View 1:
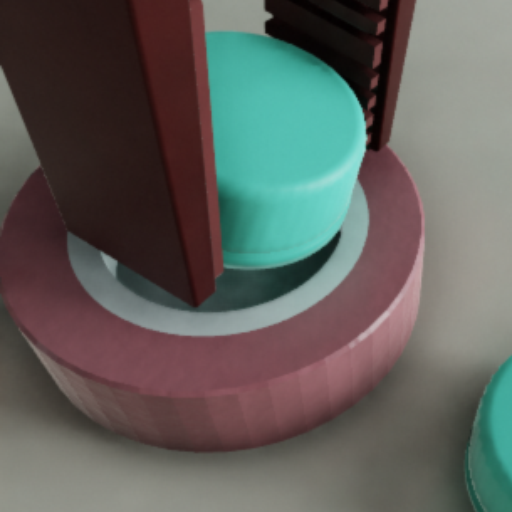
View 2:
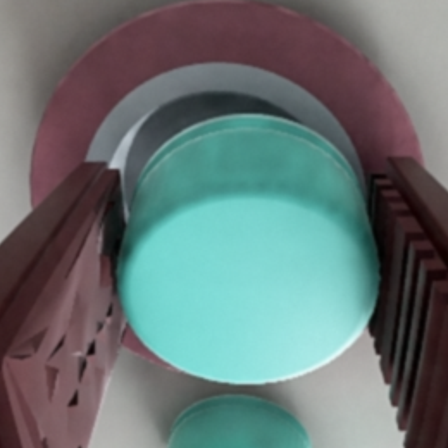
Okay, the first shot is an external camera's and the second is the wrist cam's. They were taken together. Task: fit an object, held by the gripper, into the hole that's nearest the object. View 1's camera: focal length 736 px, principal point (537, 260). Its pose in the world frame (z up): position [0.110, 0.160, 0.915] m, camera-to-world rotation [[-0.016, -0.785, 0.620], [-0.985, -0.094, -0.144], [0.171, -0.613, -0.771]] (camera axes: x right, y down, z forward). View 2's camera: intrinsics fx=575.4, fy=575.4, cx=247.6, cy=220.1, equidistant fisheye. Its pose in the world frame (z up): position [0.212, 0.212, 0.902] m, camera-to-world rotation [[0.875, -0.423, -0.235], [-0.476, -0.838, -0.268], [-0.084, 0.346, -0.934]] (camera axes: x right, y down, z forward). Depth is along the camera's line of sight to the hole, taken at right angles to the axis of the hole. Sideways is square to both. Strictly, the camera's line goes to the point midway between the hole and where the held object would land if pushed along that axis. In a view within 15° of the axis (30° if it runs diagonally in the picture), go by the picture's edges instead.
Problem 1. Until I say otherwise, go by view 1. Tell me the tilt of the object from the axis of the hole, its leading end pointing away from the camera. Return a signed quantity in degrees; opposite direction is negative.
+7
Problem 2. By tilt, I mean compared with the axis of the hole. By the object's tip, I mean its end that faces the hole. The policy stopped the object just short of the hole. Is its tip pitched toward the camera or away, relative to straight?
Its tip is pitched away from the camera.
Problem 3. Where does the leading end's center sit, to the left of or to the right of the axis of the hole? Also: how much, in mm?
Right, 4 mm
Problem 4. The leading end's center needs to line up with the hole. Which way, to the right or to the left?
Left
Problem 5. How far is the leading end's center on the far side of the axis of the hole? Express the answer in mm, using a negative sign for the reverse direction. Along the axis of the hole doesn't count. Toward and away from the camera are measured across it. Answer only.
+3
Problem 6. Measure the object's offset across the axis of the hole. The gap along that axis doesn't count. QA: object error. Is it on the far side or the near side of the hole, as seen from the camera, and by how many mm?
Far side, 3 mm
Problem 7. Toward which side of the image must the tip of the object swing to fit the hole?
Right
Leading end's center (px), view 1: (242, 181)
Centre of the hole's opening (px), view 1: (226, 217)
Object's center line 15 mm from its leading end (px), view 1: (253, 115)
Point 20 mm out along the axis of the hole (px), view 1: (203, 122)
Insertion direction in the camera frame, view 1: [-0.17, 0.61, 0.77]
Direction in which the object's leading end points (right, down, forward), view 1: [-0.40, 0.55, 0.73]
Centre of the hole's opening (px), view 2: (219, 210)
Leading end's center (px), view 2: (247, 222)
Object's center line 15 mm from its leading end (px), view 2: (248, 289)
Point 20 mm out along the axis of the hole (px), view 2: (197, 266)
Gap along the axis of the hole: 4 mm
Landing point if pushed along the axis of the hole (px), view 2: (250, 211)
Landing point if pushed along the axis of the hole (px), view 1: (246, 200)
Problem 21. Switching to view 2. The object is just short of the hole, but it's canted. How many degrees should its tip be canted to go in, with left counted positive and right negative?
-9°
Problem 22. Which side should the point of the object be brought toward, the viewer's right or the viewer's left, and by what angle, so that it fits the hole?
The viewer's right, 9°
